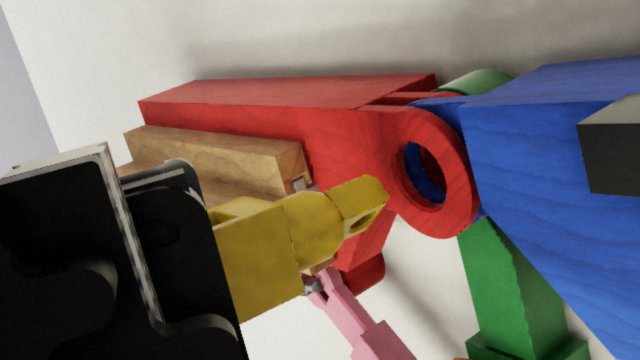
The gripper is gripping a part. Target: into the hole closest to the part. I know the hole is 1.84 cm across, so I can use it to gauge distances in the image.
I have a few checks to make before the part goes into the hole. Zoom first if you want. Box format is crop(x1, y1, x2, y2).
crop(180, 20, 490, 330)
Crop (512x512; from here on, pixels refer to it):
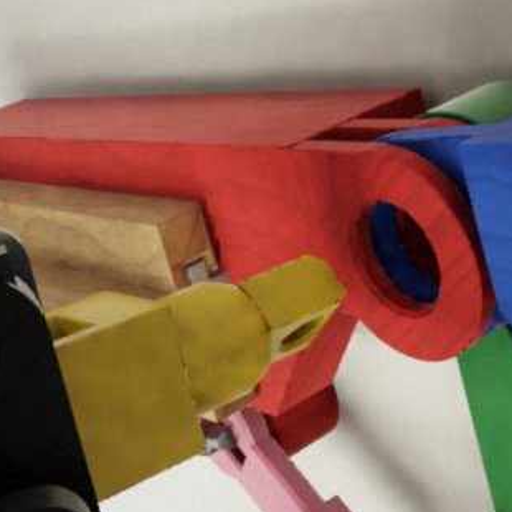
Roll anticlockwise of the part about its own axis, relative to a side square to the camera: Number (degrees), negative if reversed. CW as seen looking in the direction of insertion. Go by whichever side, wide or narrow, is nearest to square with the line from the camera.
+19
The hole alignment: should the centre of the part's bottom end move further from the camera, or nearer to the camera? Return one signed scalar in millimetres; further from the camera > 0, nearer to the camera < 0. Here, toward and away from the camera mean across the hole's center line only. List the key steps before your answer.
Leading end at (323, 295), hole at (392, 259)
Gap along the axis ≈ 9.8 mm
Pushed straight in, it lands at (368, 270)
Its miss has a component of 26.8 px further from the camera
Scale that way ≈ 3.72 px/mm
Offset = 26.8 / 3.72 = 7.2 mm
Answer: -7.2
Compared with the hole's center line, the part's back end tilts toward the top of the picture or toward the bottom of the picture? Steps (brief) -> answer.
Leading end at (323, 295)
30 mm back along its center line: (162, 364)
If it were straight, that would be at (169, 378)
The difference has a component of 15.6 px toward the top of the picture
At about 6.94 px/mm, that's 15.6 / 6.94 = 2.2 mm
Its back end leans asin(2.2 / 30) = 4° that way, so its leading end points toward the bottom of the picture
Answer: up
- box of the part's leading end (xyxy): [296, 253, 352, 334]
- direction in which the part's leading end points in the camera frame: [0.81, -0.32, 0.49]
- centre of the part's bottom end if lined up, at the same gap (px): (346, 284)
